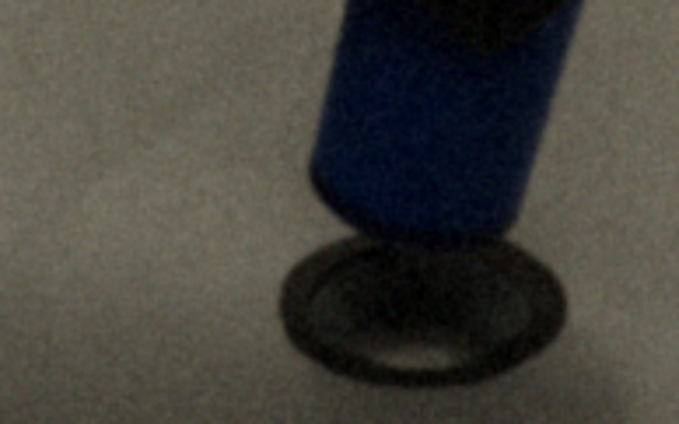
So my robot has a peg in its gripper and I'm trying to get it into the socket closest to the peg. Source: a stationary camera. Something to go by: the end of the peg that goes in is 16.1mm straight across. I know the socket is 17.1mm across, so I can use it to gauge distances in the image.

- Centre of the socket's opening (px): [418, 303]
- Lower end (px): [412, 192]
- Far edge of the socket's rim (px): [418, 241]
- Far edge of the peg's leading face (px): [413, 135]
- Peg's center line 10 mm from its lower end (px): [443, 78]
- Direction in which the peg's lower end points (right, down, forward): [-0.17, 0.75, 0.64]
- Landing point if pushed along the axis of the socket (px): [412, 302]

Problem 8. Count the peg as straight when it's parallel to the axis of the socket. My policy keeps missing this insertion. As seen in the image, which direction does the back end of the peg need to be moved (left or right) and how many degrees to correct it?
Left, 13 degrees

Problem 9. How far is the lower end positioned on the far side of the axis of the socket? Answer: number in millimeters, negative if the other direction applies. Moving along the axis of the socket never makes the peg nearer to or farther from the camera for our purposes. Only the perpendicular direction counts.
0.0

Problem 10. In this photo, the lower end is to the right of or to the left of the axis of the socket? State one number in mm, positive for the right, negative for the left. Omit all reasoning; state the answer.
-0.5
